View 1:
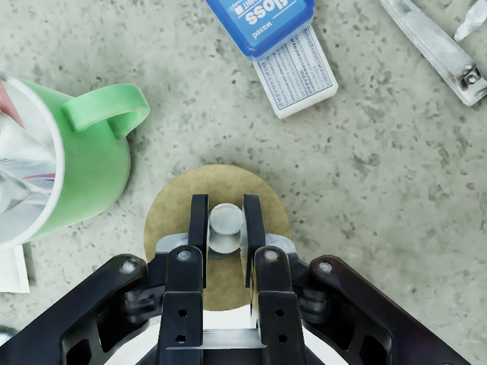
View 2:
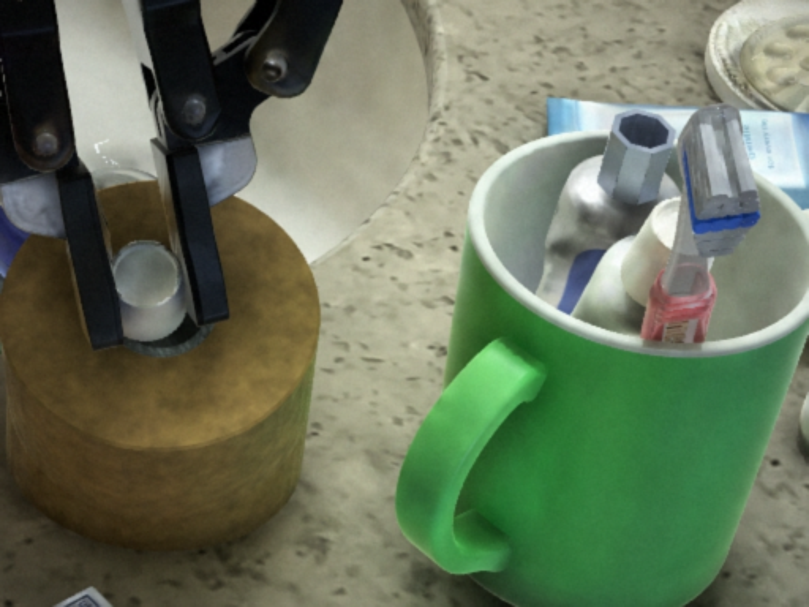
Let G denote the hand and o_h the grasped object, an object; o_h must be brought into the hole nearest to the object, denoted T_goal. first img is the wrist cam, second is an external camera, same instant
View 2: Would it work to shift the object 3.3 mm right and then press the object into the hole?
No. Tilt the object's tail end 13° away from the camera, pivoting on its leading end. Then make that move, and push it straight in.
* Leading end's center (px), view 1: [224, 234]
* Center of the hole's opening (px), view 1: [217, 234]
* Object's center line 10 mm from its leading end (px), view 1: [225, 227]
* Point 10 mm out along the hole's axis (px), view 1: [217, 231]
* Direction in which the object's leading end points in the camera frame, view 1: [-0.08, 0.45, 0.89]
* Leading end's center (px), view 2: [145, 301]
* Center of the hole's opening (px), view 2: [160, 309]
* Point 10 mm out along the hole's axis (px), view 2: [161, 284]
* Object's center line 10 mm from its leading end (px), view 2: [145, 286]
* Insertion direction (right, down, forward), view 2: [-0.10, 0.53, 0.84]
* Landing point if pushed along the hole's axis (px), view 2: [145, 309]
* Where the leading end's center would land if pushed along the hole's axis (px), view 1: [224, 235]
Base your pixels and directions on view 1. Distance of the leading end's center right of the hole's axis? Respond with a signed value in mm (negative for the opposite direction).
+3.3
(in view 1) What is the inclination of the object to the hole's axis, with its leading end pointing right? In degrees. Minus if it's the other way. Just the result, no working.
-2
